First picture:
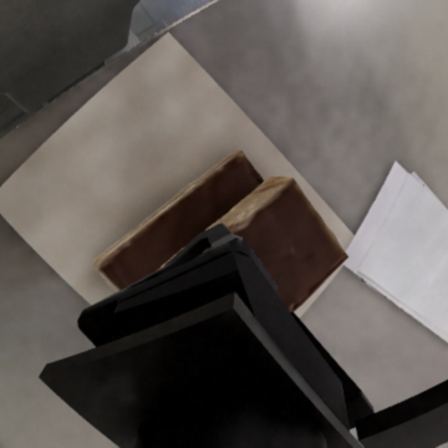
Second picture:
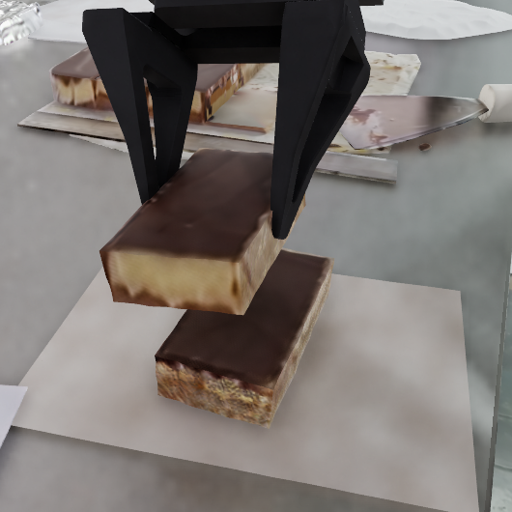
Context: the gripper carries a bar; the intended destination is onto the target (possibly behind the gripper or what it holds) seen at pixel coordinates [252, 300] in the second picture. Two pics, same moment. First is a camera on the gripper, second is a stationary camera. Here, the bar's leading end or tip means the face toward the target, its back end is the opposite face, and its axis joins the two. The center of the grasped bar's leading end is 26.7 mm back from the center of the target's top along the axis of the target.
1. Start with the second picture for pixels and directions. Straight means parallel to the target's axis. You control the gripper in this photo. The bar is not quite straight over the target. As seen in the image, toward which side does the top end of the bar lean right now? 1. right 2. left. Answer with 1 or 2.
2
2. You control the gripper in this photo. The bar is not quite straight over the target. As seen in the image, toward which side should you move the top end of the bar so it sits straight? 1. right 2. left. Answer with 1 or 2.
1
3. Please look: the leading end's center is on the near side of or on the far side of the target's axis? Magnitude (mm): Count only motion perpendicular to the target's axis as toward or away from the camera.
Far side, 1 mm
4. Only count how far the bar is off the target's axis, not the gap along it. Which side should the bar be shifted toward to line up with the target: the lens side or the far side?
the lens side
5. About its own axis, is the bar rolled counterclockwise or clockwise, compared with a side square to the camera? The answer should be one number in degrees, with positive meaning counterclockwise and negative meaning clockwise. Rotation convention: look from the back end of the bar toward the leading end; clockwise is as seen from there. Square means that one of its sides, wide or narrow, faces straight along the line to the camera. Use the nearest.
-25
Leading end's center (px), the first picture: [234, 271]
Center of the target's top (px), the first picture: [198, 245]
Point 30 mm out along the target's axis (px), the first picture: [211, 254]
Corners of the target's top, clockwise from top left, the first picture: [93, 267], [244, 151], [293, 221], [152, 337]
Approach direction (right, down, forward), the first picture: [-0.28, 0.09, 0.96]
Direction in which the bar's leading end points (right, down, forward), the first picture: [-0.37, 0.02, 0.93]
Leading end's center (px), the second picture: [218, 247]
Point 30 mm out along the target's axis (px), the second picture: [256, 243]
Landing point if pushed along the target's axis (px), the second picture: [217, 297]
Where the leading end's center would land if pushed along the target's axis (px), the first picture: [220, 262]
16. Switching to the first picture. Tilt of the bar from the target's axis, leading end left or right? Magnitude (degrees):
Left, 6 deg
